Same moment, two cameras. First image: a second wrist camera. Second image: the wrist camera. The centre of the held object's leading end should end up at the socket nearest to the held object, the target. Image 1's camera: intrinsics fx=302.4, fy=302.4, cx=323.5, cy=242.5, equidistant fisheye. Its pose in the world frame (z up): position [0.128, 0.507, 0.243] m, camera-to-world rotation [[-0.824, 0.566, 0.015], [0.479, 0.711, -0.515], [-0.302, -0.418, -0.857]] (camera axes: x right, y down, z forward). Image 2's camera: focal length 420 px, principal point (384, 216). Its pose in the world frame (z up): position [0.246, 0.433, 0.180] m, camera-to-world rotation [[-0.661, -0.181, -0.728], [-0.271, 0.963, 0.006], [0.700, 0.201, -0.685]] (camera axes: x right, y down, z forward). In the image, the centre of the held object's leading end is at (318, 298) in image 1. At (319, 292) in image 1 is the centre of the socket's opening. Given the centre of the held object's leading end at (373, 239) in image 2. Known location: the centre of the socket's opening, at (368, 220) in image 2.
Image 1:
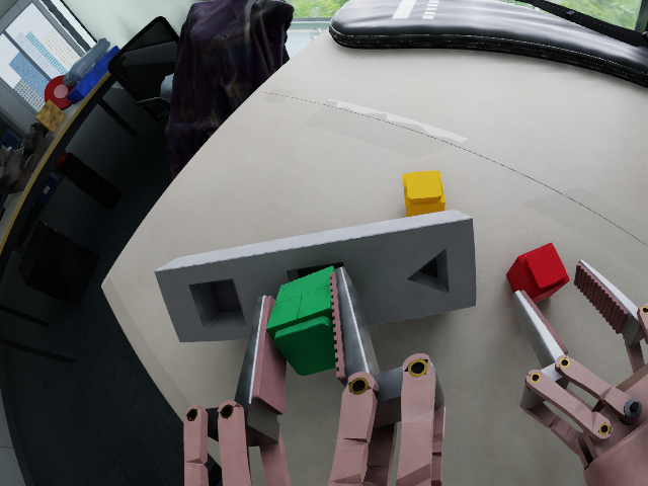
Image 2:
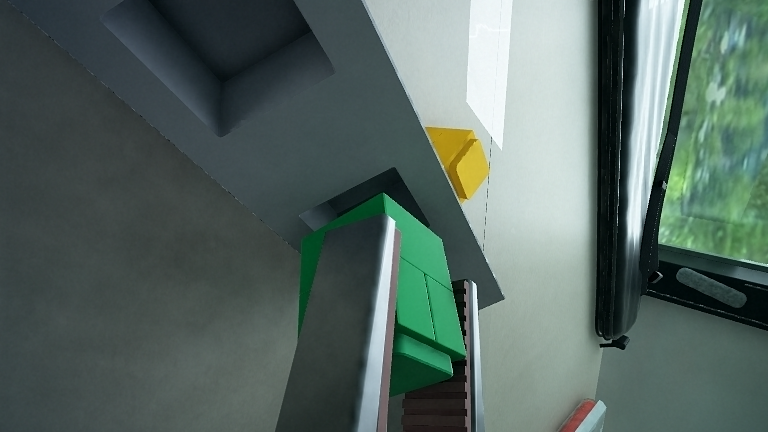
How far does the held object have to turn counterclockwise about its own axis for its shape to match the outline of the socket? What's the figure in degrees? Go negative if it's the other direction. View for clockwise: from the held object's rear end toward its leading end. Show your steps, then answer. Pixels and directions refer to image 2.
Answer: Across its leading end, its midline runs from (335, 259) to (415, 217)
Matched to the socket, that would run from (329, 254) to (420, 223)
So it's rolled about 14° counterclockwise
Answer: -14

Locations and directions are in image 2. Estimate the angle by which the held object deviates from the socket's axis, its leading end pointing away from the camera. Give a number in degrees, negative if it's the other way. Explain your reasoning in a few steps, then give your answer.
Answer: Leading end at (373, 239)
10 mm back along its center line: (376, 266)
If it were straight, that would be at (380, 264)
The difference has a component of 0.8 px away from the camera
At about 1.92 px/mm, that's 0.8 / 1.92 = 0.4 mm
Its rear end leans asin(0.4 / 10) = 2° that way, so its leading end points toward the camera
Answer: -2

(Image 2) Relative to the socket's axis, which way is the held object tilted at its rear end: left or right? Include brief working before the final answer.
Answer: Leading end at (373, 239)
10 mm back along its center line: (376, 266)
If it were straight, that would be at (380, 264)
The difference has a component of 5.1 px left
At about 3.35 px/mm, that's 5.1 / 3.35 = 1.5 mm
Its rear end leans asin(1.5 / 10) = 9° that way, so its leading end points right
Answer: Left
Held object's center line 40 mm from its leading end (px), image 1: (312, 347)
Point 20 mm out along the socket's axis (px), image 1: (315, 308)
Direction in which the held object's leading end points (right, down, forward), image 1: [0.06, -0.39, 0.92]
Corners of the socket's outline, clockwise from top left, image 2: (297, 215), (394, 166), (430, 225), (348, 264)
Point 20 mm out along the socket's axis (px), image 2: (383, 270)
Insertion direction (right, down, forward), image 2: [-0.23, -0.72, 0.66]
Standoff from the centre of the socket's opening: 7.6 mm
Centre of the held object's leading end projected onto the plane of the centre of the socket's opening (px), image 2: (368, 221)
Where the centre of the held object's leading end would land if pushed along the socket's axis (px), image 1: (320, 293)
